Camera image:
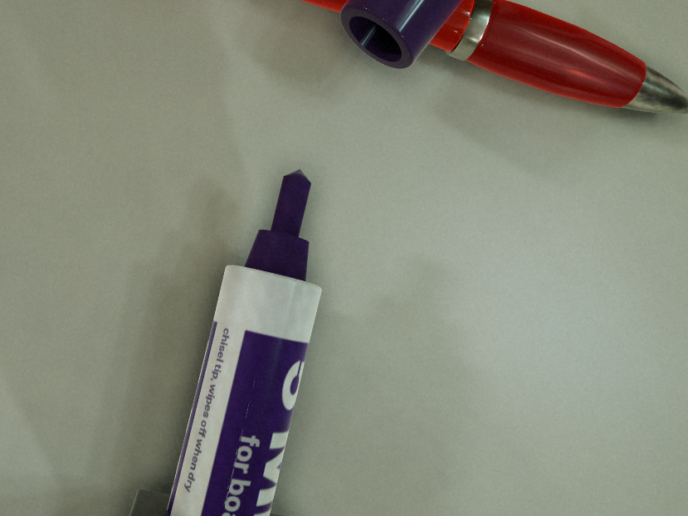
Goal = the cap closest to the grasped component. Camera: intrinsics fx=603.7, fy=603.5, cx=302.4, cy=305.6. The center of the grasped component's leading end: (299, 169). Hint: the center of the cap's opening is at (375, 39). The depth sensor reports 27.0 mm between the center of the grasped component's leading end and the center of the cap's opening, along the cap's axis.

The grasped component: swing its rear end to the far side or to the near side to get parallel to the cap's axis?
Far side
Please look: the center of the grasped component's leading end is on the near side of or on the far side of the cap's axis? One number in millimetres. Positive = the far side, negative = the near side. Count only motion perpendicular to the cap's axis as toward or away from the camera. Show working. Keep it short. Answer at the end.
Leading end at (299, 169), cap at (375, 39)
Gap along the axis ≈ 27.0 mm
Pushed straight in, it lands at (388, 40)
Its miss has a component of 7.7 px to the near side
Scale that way ≈ 2.48 px/mm
Offset = 7.7 / 2.48 = 3.1 mm
Answer: -3.1
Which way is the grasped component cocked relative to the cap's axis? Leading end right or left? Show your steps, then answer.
Leading end at (299, 169)
50 mm back along its center line: (232, 451)
If it were straight, that would be at (135, 407)
The difference has a component of 103.6 px right
At about 5.8 px/mm, that's 103.6 / 5.8 = 17.9 mm
Its rear end leans asin(17.9 / 50) = 21° that way, so its leading end points left
Answer: Left
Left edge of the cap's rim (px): (349, 19)
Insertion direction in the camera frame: [0.57, -0.82, 0.00]
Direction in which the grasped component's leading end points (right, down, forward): [0.23, -0.97, 0.01]
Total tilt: 21°
